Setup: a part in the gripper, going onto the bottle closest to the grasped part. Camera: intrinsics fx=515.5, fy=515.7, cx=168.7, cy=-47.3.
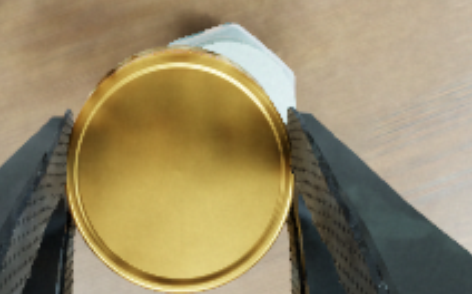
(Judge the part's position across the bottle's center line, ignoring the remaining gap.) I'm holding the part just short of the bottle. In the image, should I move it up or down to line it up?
up

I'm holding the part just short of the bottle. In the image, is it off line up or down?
down

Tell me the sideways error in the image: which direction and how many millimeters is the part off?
Left, 12.6 mm

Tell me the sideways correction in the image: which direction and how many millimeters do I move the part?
Right, 12.6 mm

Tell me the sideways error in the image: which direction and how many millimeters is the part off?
Left, 12.6 mm
